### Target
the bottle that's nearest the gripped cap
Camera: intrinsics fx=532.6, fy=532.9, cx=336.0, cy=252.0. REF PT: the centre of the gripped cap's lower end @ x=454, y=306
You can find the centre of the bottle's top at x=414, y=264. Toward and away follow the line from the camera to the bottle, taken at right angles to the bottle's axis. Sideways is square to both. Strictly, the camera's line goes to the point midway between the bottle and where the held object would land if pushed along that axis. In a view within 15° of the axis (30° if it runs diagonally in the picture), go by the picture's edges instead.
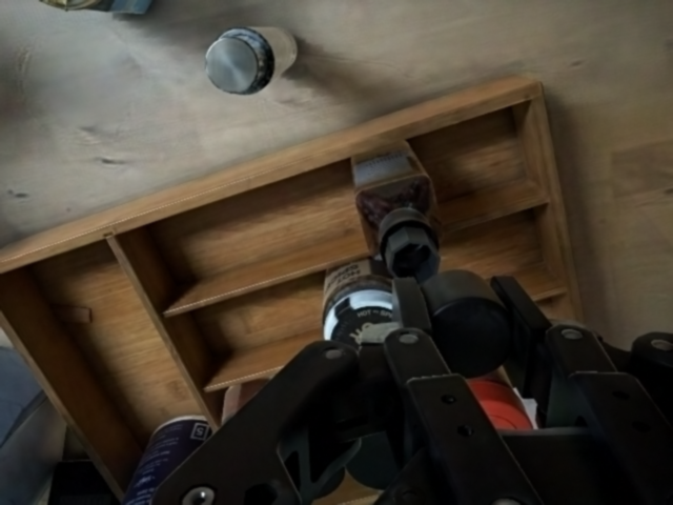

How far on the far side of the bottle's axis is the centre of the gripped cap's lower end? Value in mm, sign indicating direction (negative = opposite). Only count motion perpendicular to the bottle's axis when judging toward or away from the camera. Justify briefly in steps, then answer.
Leading end at x=454, y=306, bottle at x=414, y=264
Gap along the axis ≈ 48.6 mm
Pushed straight on, it lands at x=429, y=248
Its miss has a component of 9.7 px closer to the camera
Scale that way ≈ 2.24 px/mm
Offset = 9.7 / 2.24 = 4.3 mm
So: -4.3

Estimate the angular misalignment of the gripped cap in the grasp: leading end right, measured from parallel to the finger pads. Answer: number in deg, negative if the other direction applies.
0

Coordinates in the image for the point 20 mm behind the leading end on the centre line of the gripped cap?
x=468, y=339

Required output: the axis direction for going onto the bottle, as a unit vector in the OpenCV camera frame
[0.00, -0.39, 0.92]

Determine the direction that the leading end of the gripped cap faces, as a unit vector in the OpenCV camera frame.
[-0.01, -0.38, 0.93]

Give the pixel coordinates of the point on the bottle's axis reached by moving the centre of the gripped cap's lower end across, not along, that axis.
x=434, y=325

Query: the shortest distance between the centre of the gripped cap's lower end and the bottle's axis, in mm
8.9 mm
